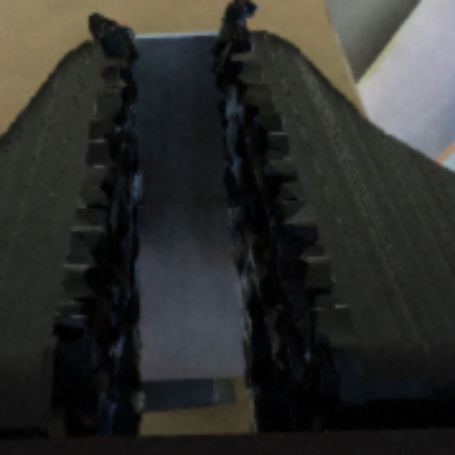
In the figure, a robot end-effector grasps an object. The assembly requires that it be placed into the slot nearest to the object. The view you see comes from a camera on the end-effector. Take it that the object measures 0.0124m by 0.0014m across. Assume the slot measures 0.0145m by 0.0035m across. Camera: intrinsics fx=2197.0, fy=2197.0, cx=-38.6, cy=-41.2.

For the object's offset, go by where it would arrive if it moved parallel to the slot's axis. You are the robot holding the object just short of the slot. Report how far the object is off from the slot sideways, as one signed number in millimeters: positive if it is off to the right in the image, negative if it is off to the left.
+5.4 mm

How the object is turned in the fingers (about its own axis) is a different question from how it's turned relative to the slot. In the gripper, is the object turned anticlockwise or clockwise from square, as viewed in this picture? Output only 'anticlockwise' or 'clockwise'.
anticlockwise

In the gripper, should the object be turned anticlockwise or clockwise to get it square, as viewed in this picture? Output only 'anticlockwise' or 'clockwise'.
clockwise

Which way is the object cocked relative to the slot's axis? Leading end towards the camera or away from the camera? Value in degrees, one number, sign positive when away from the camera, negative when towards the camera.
-24

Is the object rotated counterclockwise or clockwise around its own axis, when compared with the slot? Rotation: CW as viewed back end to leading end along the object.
clockwise

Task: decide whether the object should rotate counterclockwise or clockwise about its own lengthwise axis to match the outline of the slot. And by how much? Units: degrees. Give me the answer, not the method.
counterclockwise, 4 deg
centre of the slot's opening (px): [136, 397]
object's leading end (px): [195, 377]
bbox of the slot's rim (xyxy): [54, 374, 219, 420]
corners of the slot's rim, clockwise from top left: [54, 392], [213, 374], [219, 401], [58, 420]
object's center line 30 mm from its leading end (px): [178, 47]
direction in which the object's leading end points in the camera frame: [0.07, 0.99, 0.16]
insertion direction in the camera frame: [0.09, 0.83, 0.54]
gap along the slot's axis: 2.4 mm
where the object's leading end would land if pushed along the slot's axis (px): [196, 396]
